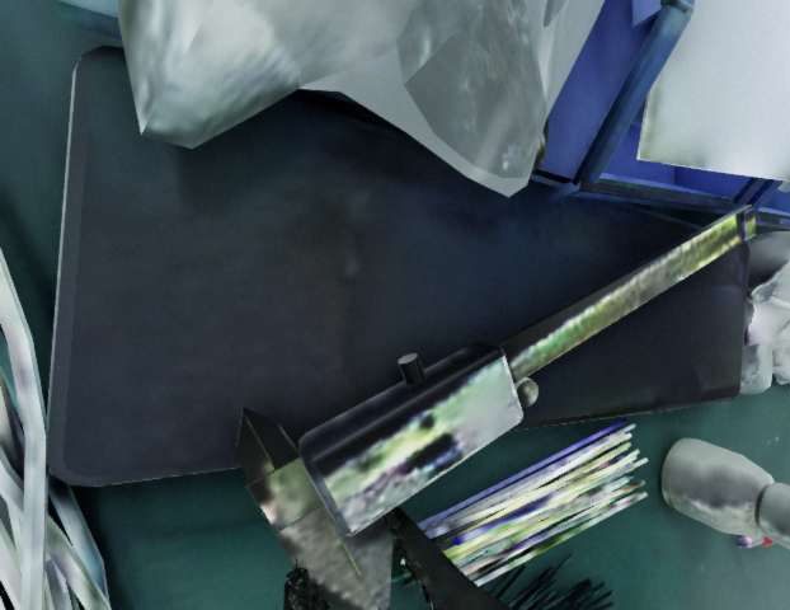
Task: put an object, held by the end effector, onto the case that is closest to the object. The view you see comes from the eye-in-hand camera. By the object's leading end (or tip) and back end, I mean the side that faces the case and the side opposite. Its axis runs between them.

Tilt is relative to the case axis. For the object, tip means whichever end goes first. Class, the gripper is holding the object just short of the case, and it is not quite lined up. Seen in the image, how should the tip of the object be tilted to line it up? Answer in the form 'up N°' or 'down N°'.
down 5°
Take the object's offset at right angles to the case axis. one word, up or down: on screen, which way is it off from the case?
down
